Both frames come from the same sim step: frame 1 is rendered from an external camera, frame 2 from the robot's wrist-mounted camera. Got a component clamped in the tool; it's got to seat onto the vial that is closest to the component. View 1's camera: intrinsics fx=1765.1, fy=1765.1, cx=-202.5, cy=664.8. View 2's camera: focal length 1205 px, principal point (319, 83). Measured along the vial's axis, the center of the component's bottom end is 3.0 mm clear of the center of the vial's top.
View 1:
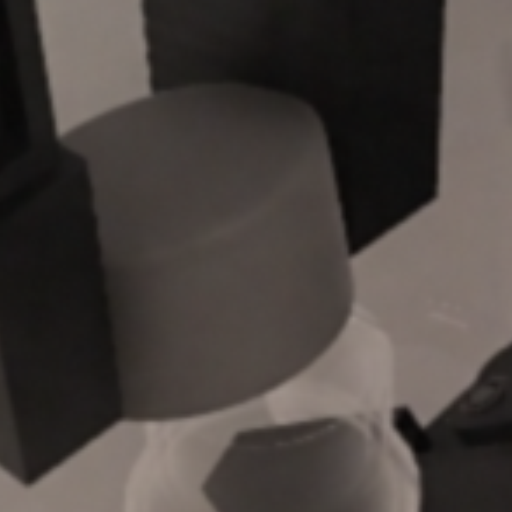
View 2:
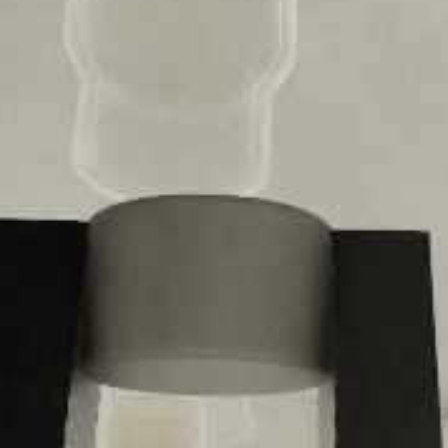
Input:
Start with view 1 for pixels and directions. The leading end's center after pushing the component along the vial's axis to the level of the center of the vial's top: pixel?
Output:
(199, 362)
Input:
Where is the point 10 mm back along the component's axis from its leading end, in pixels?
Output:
(163, 195)
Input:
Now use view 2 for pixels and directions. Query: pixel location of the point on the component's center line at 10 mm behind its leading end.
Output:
(204, 351)
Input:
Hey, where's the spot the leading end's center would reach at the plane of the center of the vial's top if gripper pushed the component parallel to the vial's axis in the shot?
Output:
(212, 196)
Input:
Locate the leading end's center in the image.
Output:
(211, 227)
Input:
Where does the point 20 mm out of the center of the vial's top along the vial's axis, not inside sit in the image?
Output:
(153, 421)
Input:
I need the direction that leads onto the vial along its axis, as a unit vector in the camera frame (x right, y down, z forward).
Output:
[-0.01, -0.82, 0.57]
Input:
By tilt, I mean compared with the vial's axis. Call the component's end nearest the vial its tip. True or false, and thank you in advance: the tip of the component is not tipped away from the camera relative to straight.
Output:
True
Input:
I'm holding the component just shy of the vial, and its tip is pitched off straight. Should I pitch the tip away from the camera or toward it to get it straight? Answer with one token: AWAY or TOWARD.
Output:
AWAY
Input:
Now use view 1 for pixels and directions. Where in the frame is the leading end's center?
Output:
(196, 329)
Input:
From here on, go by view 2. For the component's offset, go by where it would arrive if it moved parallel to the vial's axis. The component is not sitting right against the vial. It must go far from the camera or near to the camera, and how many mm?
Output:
Near to the camera, by 2.2 mm.
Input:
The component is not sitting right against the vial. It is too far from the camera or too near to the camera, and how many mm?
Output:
Too far from the camera, by 2.2 mm.
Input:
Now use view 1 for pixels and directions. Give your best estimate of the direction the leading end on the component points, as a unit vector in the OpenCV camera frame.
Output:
[0.35, 0.71, 0.61]
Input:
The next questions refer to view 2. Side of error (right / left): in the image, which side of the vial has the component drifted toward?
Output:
Right
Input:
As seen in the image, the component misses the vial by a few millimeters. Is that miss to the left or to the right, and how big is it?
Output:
To the right, 3.5 mm
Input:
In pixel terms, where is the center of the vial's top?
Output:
(170, 180)
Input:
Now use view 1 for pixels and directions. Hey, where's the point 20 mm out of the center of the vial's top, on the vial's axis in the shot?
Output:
(251, 95)
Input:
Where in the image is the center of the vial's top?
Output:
(263, 351)
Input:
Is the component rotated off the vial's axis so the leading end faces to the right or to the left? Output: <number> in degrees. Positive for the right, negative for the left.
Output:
8
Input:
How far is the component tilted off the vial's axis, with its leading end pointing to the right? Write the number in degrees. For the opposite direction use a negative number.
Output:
8
